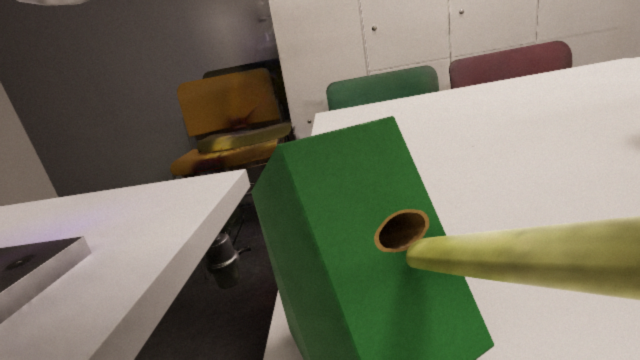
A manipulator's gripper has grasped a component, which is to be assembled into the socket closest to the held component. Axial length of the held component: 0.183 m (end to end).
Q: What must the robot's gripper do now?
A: Tilt the component's tail end 14.2° away from the camera, pivoting on its leading end. Shift the component 6.4 mm up in the image and 2.5 mm toward the camera. Then slide it straight in.
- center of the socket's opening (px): (402, 230)
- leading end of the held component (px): (422, 252)
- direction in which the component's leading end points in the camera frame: [-0.10, 0.22, 0.97]
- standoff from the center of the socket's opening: 2.9 mm
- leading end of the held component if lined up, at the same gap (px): (409, 228)
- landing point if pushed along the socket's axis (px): (415, 252)
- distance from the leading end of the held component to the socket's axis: 6.9 mm
